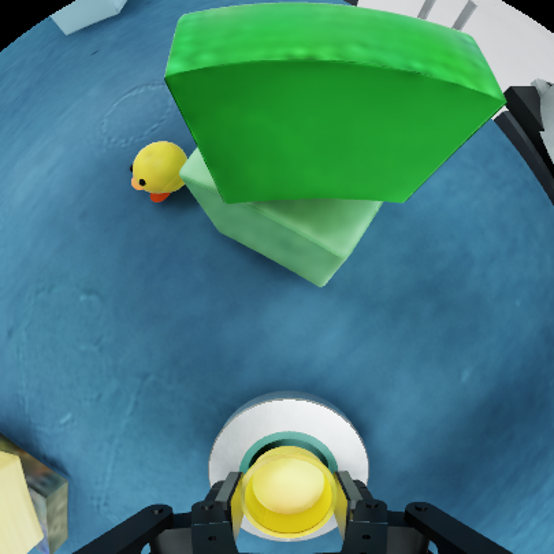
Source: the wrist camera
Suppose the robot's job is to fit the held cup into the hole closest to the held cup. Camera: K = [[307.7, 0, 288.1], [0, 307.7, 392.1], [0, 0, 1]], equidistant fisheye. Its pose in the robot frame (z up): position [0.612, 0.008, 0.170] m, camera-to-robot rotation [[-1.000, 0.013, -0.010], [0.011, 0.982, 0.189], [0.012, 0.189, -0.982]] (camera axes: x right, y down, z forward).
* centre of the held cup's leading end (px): (288, 482)
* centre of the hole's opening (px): (288, 478)
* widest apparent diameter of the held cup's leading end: 78 px
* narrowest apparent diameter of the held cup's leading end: 70 px
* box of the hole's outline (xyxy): [246, 438, 331, 513]
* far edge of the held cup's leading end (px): (289, 515)
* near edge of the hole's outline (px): (287, 438)
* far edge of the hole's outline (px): (289, 513)
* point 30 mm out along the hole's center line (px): (289, 508)
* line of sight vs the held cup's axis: 25 deg
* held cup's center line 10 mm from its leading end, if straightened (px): (288, 491)
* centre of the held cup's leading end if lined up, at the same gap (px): (288, 482)
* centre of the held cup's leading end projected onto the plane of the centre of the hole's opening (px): (288, 478)

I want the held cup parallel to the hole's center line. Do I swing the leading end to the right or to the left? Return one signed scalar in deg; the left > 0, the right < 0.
0

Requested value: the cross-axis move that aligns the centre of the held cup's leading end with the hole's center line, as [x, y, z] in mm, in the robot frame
[-0.3, -0.1, 0.0]

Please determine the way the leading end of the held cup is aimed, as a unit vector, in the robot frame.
[-0.01, 0.04, -1.00]
